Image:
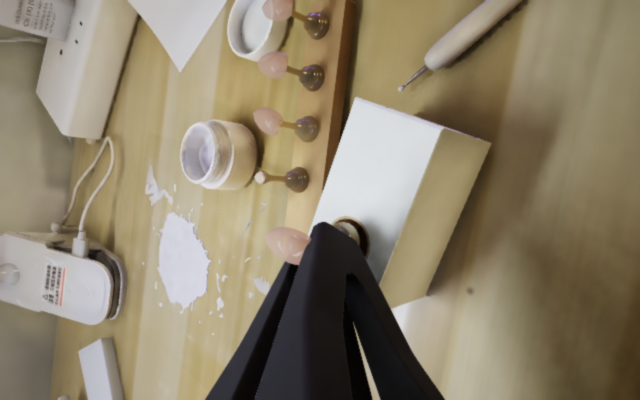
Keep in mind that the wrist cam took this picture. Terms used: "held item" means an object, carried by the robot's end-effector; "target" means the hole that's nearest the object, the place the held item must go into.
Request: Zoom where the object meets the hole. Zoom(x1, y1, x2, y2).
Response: zoom(260, 130, 460, 330)
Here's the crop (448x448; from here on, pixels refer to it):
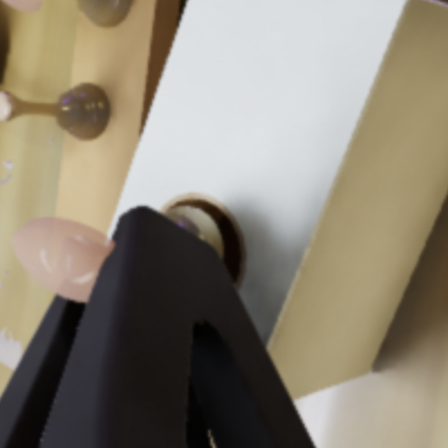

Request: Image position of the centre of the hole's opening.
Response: [194, 254]

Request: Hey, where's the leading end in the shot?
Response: [188, 249]

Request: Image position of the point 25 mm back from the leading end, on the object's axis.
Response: [64, 261]

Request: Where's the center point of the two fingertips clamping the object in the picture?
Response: [144, 247]

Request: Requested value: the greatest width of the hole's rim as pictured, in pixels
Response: 112 px

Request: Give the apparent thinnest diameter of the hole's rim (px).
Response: 89 px

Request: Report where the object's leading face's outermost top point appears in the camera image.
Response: [183, 206]

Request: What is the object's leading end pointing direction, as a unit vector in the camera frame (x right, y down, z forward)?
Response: [0.60, 0.02, 0.80]

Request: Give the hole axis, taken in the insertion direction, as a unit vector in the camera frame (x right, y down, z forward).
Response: [0.64, 0.01, 0.77]

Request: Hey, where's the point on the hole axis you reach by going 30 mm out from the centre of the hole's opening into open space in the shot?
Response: [40, 272]

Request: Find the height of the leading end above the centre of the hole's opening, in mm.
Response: 6 mm

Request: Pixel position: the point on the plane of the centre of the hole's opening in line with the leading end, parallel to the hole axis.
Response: [216, 246]

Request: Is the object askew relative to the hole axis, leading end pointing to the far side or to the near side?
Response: Far side

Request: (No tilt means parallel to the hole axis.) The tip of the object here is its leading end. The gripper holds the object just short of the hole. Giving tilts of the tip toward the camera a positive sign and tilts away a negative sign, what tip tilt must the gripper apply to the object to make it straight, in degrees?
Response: +4°

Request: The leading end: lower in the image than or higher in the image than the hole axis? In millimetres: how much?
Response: Higher, 1 mm

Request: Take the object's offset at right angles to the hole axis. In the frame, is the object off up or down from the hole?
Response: up

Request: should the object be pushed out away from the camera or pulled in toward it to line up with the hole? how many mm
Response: pushed out away from the camera, 4 mm

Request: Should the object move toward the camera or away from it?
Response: away
